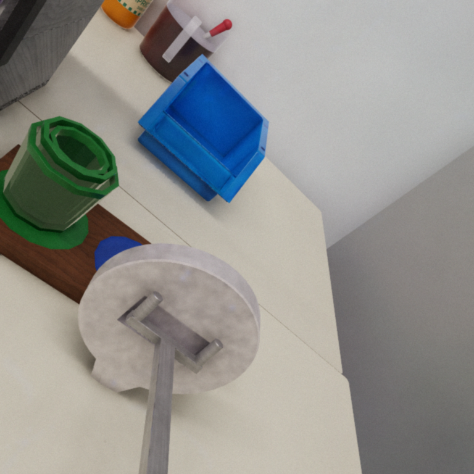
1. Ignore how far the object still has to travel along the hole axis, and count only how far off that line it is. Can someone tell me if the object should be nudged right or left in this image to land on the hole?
It should be nudged left.
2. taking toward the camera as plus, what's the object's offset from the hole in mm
+10 mm
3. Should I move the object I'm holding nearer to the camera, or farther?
I should move it farther.
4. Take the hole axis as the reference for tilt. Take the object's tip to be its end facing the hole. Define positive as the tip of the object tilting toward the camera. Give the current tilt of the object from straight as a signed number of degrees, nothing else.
-12
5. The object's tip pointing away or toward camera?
away
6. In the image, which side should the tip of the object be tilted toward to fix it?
Right
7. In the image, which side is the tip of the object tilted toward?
Left
